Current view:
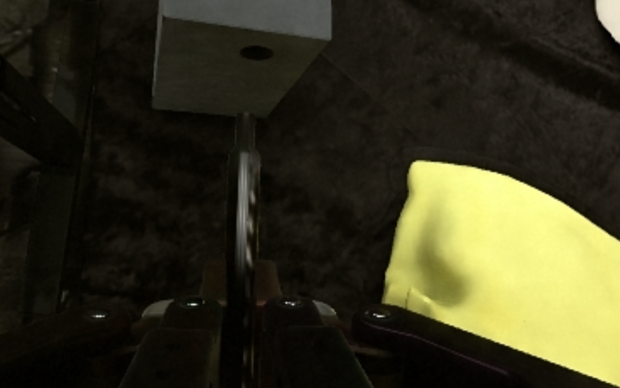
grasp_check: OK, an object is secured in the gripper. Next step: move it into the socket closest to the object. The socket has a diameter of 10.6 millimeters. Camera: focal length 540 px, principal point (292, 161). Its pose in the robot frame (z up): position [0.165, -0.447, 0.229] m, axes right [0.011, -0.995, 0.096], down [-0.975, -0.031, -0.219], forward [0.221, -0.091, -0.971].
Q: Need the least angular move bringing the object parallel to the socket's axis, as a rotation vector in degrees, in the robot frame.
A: [0, 4, 0]
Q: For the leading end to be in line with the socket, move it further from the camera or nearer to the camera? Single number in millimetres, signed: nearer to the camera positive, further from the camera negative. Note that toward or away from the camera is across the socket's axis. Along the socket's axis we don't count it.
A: 2.9
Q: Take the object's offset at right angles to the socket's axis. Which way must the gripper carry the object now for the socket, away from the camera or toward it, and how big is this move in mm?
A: Toward the camera, 2.9 mm.
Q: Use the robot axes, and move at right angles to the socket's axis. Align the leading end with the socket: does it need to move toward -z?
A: No
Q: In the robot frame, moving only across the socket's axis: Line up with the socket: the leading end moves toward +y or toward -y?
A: -y
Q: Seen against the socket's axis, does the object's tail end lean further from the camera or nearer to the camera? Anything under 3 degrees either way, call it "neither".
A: Further
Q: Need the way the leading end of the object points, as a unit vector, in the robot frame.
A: [1.00, -0.01, 0.07]
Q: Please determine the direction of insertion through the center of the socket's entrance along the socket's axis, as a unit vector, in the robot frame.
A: [1.00, 0.00, 0.00]
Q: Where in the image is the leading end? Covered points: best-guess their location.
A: (245, 114)
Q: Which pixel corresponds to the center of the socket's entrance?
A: (256, 53)
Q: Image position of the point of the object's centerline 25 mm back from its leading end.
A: (242, 195)
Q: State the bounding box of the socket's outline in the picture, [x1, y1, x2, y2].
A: [239, 46, 273, 60]
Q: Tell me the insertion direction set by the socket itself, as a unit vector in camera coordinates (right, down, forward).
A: [0.01, -0.98, 0.22]
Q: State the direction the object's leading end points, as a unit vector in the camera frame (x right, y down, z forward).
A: [0.02, -0.99, 0.15]
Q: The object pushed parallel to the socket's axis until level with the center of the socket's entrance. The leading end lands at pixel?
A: (247, 56)
